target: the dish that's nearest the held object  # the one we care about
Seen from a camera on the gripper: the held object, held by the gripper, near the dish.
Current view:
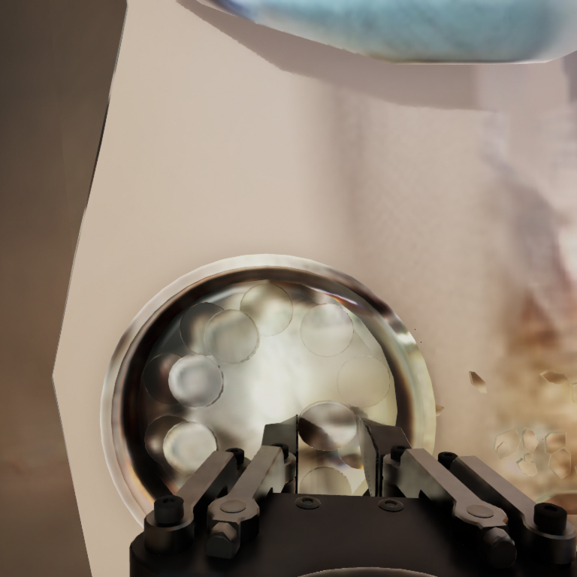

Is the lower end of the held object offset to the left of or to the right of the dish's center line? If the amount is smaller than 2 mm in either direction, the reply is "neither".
right
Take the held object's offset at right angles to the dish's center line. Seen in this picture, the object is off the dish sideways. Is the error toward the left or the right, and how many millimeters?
Toward the right, 25.8 mm
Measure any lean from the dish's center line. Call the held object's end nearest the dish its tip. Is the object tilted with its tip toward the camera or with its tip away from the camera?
It's tilted 21° with its tip toward the camera.
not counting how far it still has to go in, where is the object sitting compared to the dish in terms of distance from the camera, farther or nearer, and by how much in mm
nearer, 5.5 mm
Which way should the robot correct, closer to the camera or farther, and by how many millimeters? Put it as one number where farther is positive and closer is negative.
+5.5 mm
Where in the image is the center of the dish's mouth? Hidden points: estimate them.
(266, 422)
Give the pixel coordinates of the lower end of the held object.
(327, 424)
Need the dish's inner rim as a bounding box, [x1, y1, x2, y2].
[112, 265, 424, 572]
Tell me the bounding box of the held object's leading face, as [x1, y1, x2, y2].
[296, 399, 357, 448]
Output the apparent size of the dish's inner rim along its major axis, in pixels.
313
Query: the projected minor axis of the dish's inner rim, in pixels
305
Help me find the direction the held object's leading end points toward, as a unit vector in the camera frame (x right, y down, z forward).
[0.02, -0.41, 0.91]
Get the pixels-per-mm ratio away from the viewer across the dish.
2.2
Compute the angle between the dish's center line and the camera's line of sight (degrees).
18
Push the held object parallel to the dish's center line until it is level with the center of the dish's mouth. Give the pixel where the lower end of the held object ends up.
(325, 413)
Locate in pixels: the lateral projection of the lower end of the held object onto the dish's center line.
(264, 433)
